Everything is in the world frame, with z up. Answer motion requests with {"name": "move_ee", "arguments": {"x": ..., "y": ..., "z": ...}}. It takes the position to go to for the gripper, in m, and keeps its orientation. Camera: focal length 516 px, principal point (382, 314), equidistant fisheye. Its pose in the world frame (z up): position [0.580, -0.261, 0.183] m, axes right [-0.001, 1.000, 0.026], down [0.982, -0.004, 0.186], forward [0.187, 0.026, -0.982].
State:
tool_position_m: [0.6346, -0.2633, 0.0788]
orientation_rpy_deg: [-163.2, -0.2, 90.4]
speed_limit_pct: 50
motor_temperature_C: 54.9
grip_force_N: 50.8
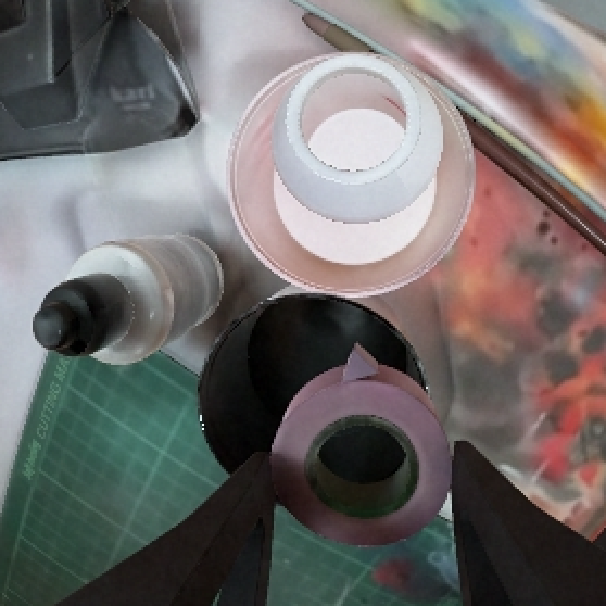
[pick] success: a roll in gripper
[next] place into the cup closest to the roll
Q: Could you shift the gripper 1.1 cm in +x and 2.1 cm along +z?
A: {"name": "move_ee", "arguments": {"x": 0.6456, "y": -0.2633, "z": 0.0998}}
